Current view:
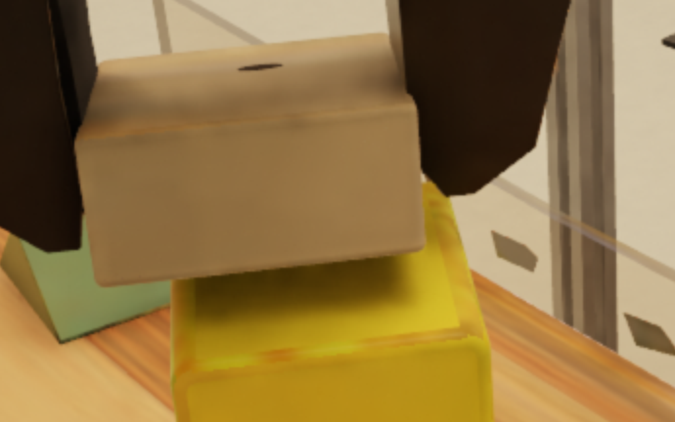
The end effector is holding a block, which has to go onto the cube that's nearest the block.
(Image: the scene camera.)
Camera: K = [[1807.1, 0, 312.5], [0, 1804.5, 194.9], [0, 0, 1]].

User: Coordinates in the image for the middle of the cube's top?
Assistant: (317, 262)
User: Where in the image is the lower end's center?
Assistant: (259, 221)
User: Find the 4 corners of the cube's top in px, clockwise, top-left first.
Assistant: (174, 204), (444, 175), (484, 330), (170, 364)
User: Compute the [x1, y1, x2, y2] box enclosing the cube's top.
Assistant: [170, 175, 484, 364]
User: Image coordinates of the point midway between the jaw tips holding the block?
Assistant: (254, 167)
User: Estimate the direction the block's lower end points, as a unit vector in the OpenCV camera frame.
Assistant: [0.11, 0.95, 0.30]
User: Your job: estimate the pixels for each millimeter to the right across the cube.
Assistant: 10.5
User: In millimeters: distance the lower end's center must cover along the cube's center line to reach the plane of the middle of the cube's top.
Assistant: 3.4 mm
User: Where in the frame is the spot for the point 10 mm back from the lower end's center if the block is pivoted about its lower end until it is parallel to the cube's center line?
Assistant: (248, 128)
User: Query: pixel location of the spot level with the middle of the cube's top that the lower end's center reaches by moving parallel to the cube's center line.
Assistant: (263, 251)
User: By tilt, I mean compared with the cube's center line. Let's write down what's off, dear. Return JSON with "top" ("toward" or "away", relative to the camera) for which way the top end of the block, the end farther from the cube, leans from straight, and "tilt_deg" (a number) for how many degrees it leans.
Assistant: {"top": "away", "tilt_deg": 11}
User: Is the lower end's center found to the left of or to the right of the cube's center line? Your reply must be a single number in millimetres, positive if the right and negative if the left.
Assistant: -5.1
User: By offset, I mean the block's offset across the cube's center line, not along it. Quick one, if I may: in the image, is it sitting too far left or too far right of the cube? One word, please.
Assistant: left
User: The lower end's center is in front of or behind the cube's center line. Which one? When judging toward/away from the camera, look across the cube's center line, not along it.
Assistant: Behind
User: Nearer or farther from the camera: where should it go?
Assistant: nearer
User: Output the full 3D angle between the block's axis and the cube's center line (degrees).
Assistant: 11
